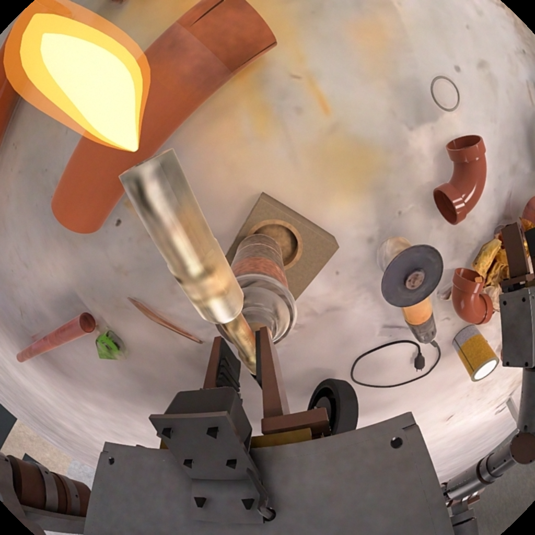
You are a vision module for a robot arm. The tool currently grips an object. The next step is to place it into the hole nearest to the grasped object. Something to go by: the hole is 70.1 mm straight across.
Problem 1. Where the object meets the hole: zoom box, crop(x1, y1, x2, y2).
crop(140, 140, 420, 420)
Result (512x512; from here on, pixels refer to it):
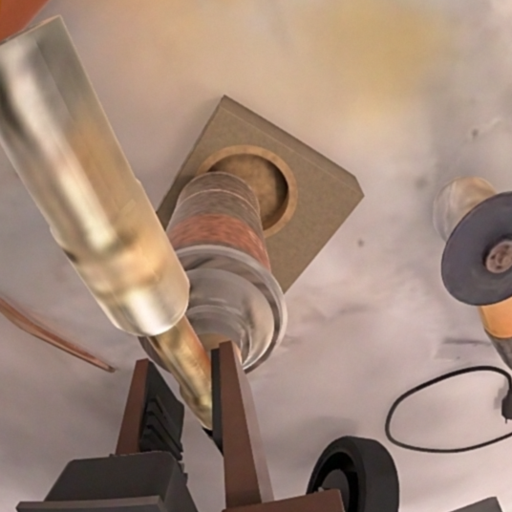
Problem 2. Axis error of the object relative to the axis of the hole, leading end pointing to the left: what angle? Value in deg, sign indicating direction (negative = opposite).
2
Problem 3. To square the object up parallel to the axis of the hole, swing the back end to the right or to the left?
left
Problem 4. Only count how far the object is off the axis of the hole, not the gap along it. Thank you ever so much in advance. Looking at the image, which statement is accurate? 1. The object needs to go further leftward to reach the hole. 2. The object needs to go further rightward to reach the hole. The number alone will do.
2
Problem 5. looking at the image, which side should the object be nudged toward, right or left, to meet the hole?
right
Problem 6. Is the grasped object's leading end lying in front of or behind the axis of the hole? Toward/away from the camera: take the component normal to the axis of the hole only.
behind
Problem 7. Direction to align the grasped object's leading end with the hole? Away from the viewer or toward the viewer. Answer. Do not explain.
toward
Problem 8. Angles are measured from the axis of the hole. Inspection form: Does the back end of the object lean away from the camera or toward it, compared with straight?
The back end leans 10° toward the camera.
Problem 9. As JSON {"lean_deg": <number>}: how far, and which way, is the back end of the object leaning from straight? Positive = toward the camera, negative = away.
{"lean_deg": 10}
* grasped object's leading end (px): x=217, y=212
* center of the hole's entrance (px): x=244, y=195
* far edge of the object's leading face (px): x=212, y=250
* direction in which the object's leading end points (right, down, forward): [0.00, -0.33, 0.94]
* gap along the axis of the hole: 0.6 cm
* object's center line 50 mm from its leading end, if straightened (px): x=211, y=244
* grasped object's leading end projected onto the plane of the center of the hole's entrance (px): x=218, y=208
